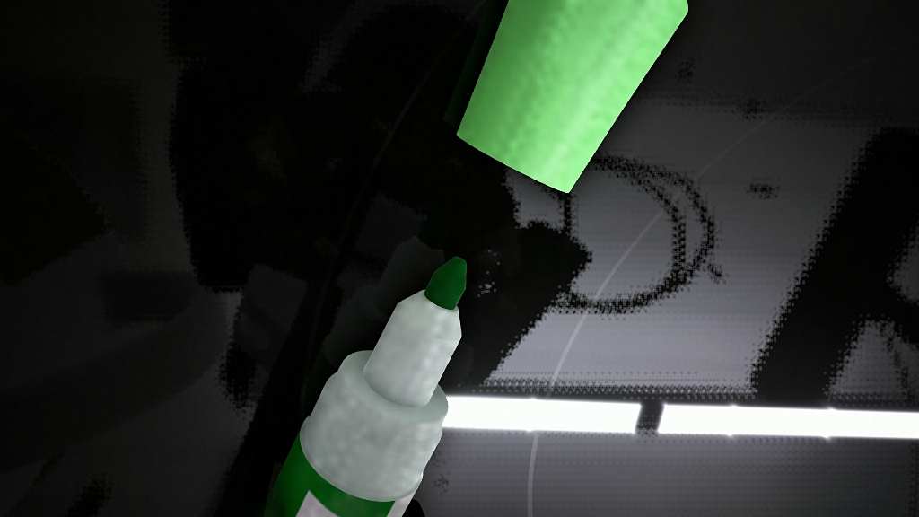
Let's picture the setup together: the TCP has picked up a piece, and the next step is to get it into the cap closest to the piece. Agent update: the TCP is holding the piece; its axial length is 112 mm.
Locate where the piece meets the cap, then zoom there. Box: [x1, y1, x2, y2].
[260, 67, 710, 517]
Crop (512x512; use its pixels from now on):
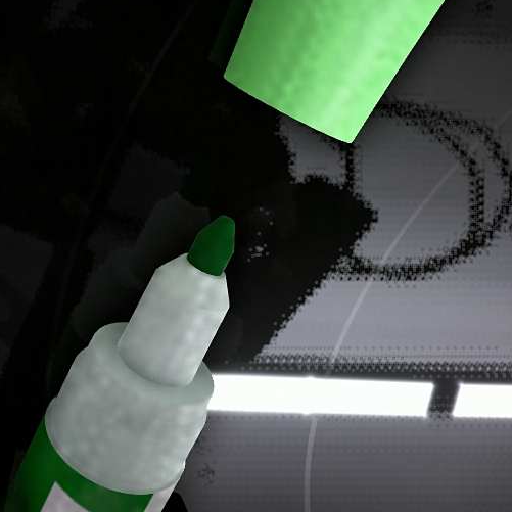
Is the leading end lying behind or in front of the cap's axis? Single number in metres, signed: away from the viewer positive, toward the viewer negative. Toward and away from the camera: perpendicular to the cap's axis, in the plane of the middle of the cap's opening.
-0.002
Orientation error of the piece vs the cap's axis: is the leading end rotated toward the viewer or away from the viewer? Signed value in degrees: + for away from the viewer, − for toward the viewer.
+1
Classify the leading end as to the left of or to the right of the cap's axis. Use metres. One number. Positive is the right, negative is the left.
0.000
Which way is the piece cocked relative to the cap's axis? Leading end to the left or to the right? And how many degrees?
0°
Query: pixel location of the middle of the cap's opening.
x=287, y=109
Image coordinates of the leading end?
x=228, y=218
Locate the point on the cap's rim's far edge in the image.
x=289, y=106
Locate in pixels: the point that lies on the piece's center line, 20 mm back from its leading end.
x=152, y=367
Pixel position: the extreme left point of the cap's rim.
x=229, y=79
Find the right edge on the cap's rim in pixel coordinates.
x=345, y=139
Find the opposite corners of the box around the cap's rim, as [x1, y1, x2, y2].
[229, 79, 345, 139]
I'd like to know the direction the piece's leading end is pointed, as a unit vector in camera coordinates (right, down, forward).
[0.44, -0.87, -0.24]
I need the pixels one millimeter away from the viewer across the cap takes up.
0.6
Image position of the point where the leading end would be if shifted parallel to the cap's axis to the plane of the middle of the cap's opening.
x=284, y=109
